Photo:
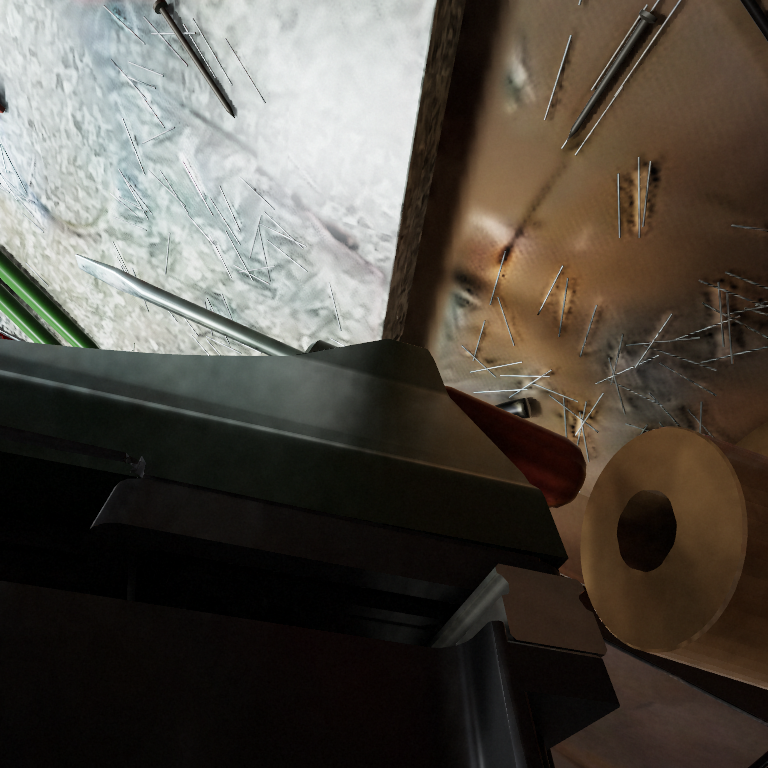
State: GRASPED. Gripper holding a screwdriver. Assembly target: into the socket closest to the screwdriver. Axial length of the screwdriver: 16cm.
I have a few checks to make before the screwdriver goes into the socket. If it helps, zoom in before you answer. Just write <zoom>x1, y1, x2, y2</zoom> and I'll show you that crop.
<zoom>450, 340, 710, 600</zoom>
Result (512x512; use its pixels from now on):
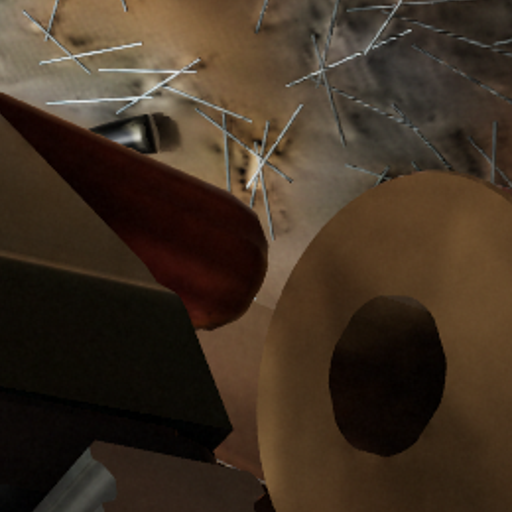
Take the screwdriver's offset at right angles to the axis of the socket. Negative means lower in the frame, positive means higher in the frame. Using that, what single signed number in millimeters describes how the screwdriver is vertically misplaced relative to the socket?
+6 mm
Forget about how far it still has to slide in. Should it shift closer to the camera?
Yes
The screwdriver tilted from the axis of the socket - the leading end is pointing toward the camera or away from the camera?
toward
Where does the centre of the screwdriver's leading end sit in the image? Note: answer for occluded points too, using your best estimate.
[250, 281]
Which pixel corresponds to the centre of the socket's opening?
[382, 372]
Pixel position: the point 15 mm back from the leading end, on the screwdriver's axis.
[150, 237]
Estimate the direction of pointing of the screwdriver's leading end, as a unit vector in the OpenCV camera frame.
[0.91, 0.40, -0.08]
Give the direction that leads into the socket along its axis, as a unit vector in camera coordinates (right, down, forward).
[0.94, 0.32, 0.08]
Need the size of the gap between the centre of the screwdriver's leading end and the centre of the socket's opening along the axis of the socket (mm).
18 mm
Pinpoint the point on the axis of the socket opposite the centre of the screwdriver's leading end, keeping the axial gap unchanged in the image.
[263, 333]
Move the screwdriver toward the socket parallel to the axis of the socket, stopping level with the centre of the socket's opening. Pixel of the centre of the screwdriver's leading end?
[363, 319]
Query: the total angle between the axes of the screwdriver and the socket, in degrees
10.0°
